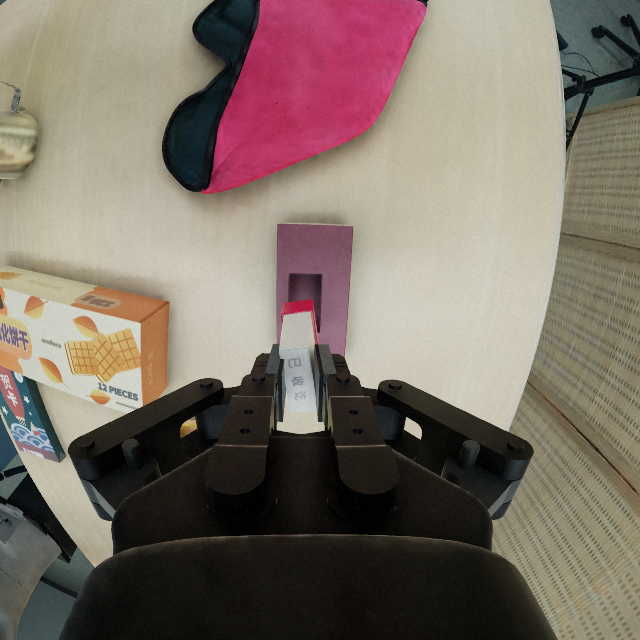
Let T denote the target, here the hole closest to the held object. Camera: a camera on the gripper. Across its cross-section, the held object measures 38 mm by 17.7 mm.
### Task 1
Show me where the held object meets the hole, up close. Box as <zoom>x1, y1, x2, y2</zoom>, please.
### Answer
<zoom>230, 250, 400, 420</zoom>
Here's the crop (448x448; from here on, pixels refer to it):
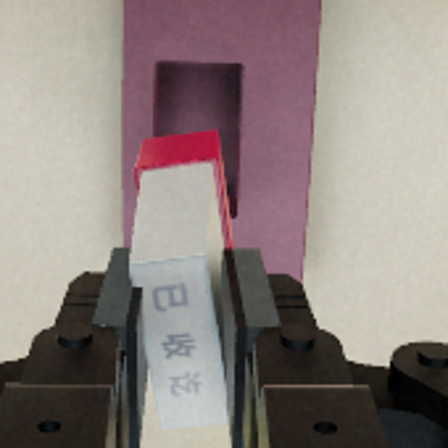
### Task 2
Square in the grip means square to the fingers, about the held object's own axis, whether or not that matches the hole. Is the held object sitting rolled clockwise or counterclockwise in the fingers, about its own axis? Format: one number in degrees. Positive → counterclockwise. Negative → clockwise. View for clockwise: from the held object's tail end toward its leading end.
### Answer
+9
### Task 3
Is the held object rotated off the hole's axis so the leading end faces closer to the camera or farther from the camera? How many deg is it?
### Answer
1° farther
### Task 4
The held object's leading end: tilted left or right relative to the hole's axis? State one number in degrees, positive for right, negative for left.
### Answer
0
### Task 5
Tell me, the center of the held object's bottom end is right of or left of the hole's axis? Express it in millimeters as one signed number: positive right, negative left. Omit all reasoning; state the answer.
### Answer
0
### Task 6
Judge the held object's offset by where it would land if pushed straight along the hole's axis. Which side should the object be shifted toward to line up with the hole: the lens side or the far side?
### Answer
the lens side
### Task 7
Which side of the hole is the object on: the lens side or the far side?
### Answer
the far side
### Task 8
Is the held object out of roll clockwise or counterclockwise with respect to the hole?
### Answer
counterclockwise
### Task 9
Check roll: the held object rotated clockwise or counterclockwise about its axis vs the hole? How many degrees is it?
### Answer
9° counterclockwise
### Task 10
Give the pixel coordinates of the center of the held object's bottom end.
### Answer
(191, 211)
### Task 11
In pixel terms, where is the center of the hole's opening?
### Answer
(197, 142)
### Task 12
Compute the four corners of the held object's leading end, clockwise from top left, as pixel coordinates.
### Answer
(141, 139), (218, 129), (238, 278), (166, 287)
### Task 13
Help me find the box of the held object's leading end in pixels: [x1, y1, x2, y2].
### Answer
[141, 129, 238, 287]
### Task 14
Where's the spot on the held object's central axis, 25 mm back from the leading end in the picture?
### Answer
(188, 253)
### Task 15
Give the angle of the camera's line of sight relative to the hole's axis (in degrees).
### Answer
16
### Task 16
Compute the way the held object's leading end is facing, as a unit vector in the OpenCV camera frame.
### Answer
[-0.03, -0.32, 0.95]
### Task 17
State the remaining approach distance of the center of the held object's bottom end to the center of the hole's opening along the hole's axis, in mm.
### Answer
Can't tell exactly at this size: roughly 30 to 54 mm. A closer look would settle it.
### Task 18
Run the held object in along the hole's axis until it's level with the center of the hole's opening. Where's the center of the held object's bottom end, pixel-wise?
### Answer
(194, 167)
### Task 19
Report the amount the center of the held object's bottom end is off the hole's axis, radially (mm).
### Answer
7
